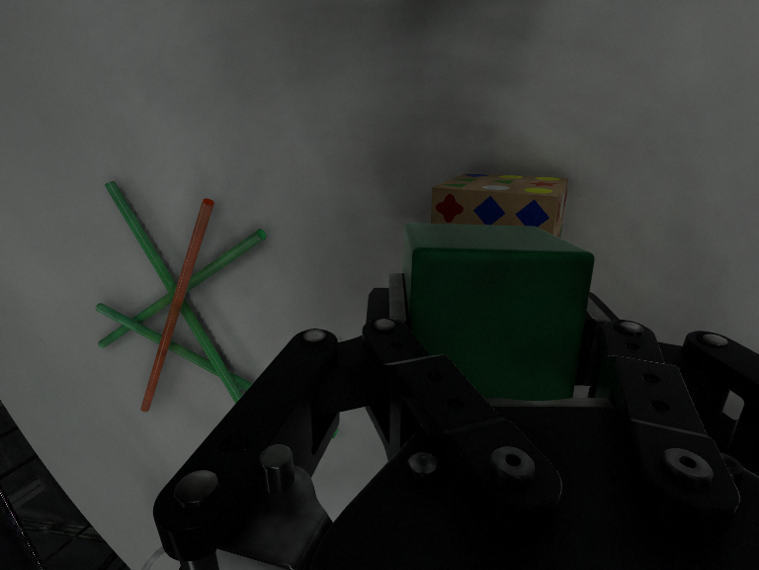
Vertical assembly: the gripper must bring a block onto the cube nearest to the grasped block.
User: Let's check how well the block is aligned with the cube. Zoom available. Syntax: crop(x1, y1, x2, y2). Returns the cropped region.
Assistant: crop(370, 120, 640, 390)
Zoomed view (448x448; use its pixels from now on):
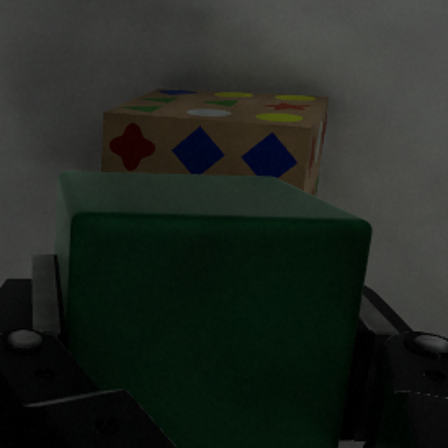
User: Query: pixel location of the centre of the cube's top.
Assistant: [194, 219]
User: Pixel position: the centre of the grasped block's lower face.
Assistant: [158, 278]
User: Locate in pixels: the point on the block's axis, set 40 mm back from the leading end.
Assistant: [197, 340]
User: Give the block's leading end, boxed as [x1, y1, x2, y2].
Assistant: [49, 170, 277, 379]
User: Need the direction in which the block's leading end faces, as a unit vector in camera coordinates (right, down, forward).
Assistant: [0.00, -0.28, 0.96]
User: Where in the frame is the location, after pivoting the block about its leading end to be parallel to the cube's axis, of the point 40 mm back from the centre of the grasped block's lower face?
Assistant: [103, 349]
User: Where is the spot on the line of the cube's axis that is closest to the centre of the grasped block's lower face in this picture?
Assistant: [162, 256]
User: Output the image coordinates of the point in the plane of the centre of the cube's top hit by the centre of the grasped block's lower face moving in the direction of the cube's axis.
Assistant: [190, 238]
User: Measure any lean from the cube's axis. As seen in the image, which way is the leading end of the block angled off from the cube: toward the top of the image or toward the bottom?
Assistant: bottom
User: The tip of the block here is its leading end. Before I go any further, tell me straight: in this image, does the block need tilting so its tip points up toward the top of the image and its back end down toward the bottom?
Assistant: Yes
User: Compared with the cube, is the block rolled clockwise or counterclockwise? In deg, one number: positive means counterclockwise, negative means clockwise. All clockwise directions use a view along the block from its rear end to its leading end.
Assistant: -0.9
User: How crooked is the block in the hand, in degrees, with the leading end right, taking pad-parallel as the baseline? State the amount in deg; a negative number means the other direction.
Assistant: -0.3
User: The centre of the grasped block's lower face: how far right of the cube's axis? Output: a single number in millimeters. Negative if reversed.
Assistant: -0.5
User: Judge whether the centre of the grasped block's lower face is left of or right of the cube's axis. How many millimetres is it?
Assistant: Left, 0.5 mm
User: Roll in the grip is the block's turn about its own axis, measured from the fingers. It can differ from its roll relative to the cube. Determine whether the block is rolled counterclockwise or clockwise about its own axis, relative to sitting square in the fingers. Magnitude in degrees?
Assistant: Clockwise, 1.4°
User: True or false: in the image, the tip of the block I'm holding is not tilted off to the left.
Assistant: False
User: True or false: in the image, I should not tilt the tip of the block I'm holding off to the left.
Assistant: True
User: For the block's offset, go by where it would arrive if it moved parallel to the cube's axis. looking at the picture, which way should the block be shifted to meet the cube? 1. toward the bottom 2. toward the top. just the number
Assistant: 2
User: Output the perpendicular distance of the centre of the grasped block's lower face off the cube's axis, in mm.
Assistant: 5.5 mm
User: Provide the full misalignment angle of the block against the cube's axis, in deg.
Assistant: 25.2°
